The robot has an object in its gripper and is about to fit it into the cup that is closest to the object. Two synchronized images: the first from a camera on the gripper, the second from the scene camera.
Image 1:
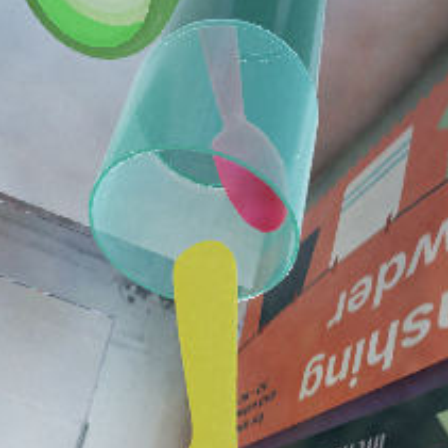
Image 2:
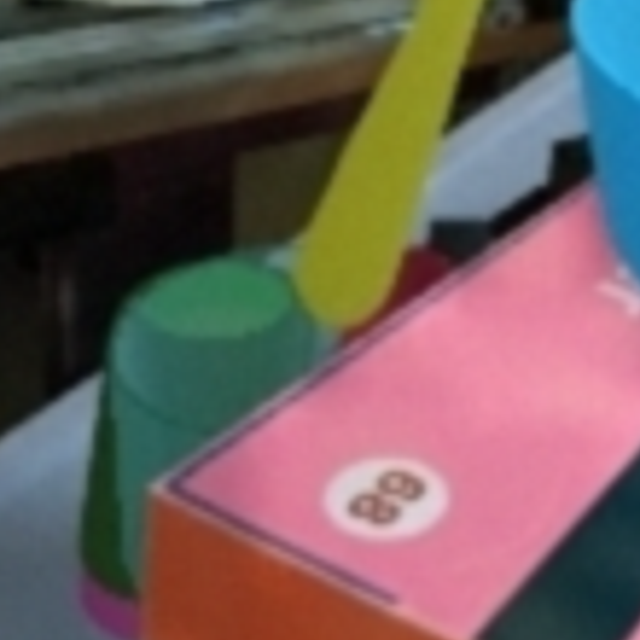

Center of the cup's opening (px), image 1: (190, 237)
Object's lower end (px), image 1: (207, 241)
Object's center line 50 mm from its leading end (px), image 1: (210, 339)
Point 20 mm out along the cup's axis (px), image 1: (179, 279)
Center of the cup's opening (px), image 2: (299, 333)
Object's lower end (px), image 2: (331, 326)
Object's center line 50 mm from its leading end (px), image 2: (393, 153)
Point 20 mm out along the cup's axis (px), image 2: (302, 266)
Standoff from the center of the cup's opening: 2.0 mm
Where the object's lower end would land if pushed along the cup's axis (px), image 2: (330, 333)
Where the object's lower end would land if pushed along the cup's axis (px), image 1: (208, 237)
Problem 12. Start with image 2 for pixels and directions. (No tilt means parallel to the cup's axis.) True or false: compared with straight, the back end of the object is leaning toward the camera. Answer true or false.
false
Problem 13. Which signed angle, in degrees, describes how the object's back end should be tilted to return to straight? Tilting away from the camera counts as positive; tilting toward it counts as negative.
-6°
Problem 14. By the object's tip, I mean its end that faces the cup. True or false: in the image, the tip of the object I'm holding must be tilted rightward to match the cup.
True
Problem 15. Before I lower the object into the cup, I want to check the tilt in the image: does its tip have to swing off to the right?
Yes
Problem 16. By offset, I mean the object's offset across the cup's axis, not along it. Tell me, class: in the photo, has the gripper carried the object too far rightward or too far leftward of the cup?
It has carried it too far rightward.
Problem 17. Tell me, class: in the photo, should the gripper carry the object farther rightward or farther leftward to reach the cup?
It should carry it farther leftward.
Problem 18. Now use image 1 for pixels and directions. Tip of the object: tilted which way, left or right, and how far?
11° to the left
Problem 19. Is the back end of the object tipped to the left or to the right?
right
